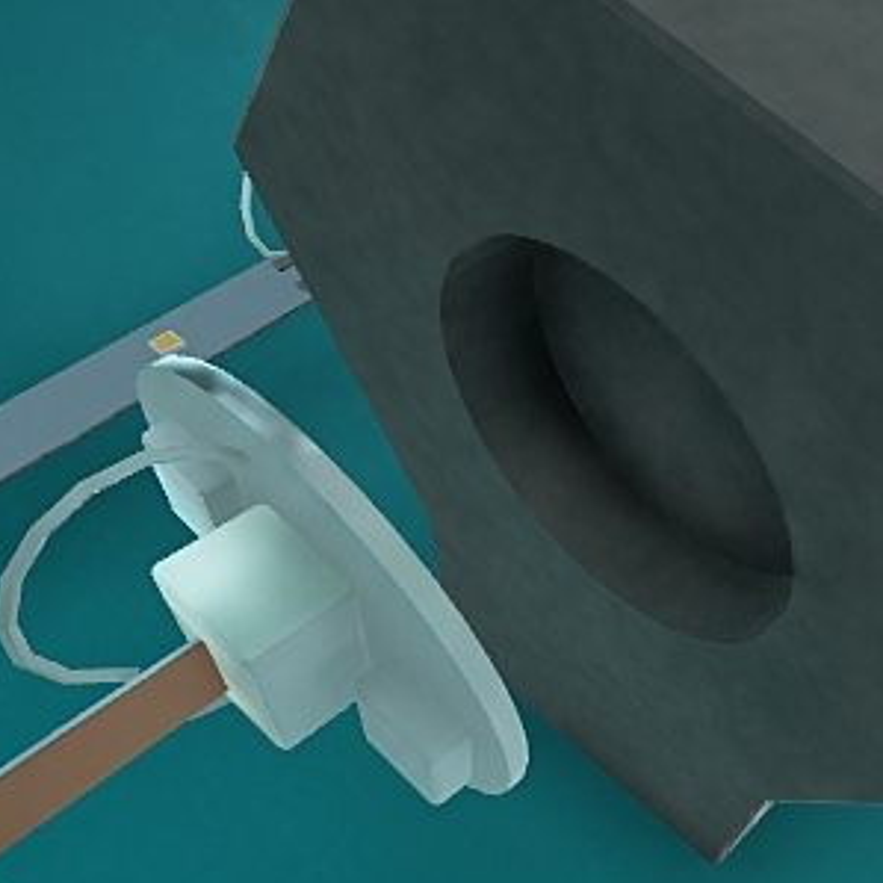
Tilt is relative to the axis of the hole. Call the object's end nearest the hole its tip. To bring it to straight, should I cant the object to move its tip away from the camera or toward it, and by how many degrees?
Tip away from the camera, 3°
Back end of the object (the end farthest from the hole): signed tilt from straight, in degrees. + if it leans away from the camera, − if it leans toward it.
3°
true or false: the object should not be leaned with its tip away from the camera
false
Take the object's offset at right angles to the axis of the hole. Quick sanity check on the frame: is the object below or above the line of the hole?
Above
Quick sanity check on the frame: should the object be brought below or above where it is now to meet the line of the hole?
Below
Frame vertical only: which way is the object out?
Toward the top
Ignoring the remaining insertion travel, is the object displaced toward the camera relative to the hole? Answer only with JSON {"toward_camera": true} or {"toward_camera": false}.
{"toward_camera": false}
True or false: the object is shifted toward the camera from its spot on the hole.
False
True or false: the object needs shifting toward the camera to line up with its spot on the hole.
True
